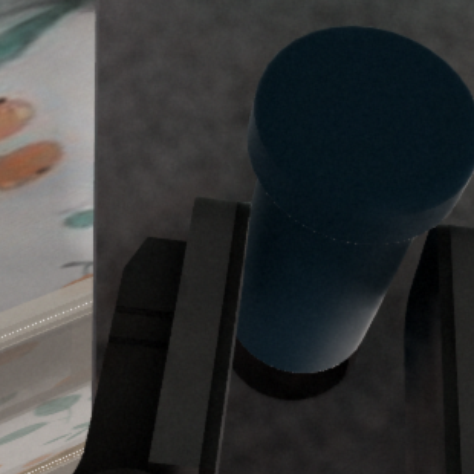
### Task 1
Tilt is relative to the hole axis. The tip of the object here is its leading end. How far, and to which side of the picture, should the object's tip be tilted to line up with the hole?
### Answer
7° to the right

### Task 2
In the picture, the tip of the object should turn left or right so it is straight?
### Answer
right

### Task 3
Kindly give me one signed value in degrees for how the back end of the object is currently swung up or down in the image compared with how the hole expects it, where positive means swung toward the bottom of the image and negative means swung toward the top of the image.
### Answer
-16°
